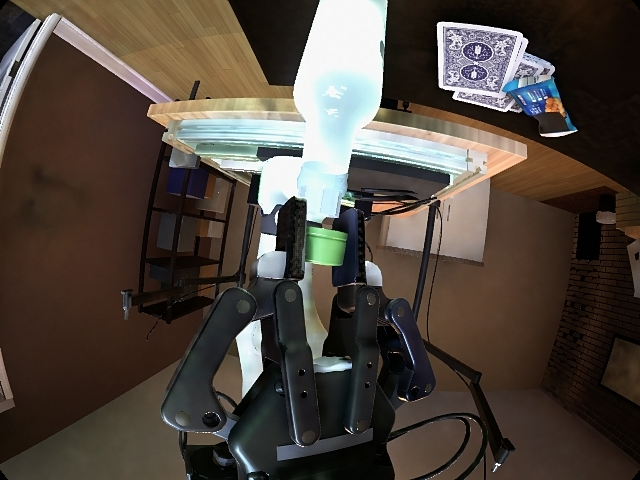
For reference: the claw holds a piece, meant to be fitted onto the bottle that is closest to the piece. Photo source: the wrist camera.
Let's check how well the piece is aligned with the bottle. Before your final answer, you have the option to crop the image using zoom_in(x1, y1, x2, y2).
zoom_in(260, 190, 370, 300)
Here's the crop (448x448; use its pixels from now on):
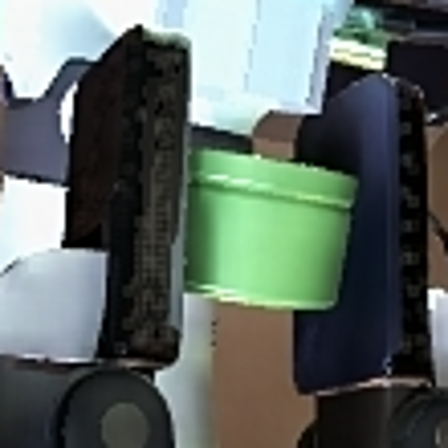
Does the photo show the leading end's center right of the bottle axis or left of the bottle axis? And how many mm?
Right, 3 mm
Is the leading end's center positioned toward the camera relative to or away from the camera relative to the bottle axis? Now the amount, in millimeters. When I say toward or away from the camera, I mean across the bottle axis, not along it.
Hard to tell from this view: probably between 7 mm toward and 17 mm away. A closer look or another angle would help.
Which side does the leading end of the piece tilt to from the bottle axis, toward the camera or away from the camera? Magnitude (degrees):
Away, 1°
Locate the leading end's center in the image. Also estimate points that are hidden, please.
(245, 159)
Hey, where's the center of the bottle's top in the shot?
(231, 97)
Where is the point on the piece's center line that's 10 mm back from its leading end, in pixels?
(231, 241)
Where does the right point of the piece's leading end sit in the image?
(357, 178)
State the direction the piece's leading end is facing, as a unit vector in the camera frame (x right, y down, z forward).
[0.16, -0.99, 0.00]
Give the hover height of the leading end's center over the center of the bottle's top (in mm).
7 mm
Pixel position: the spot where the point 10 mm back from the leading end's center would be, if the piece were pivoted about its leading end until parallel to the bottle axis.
(231, 241)
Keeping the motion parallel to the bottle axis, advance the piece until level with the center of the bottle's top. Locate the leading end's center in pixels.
(255, 99)
